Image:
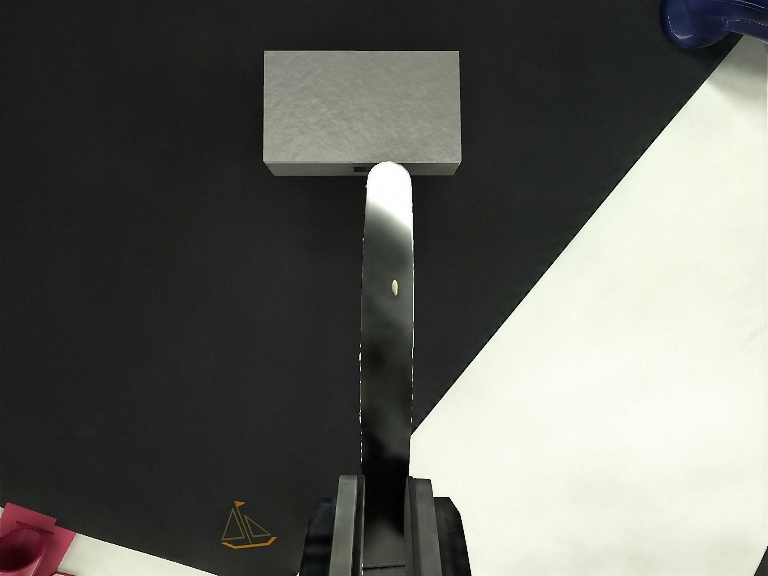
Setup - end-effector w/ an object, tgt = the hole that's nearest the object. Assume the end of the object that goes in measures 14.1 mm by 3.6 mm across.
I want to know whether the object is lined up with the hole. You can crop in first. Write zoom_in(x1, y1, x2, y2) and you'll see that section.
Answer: zoom_in(310, 100, 530, 320)
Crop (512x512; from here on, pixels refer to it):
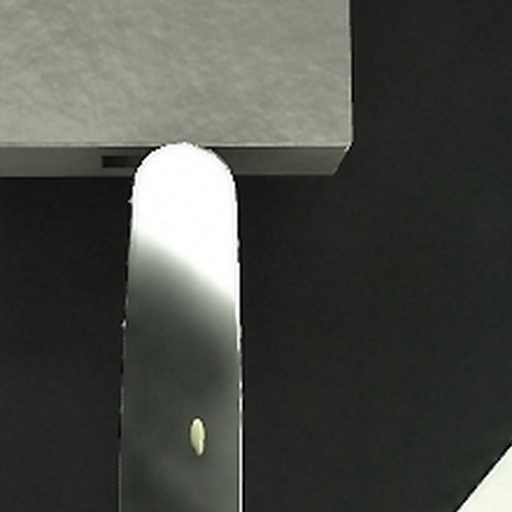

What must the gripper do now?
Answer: Swing the object's back end 6° to the near side, pivoting on its leading end. Twist it 6° counterclockwise, as seen from its back end. Shift the object 3 mm left and 8 mm to the far side. Then guide it straight in.

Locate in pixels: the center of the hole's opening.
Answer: (159, 161)

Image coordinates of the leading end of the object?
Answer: (183, 147)

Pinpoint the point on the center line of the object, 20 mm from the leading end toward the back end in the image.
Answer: (182, 316)

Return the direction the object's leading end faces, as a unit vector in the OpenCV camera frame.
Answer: [0.01, -1.00, -0.04]

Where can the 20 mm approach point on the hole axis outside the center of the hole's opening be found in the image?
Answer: (161, 317)

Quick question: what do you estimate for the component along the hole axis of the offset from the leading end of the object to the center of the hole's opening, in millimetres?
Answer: 1

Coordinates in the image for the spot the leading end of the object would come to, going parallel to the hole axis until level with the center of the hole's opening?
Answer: (183, 137)

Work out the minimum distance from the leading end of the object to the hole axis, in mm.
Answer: 8
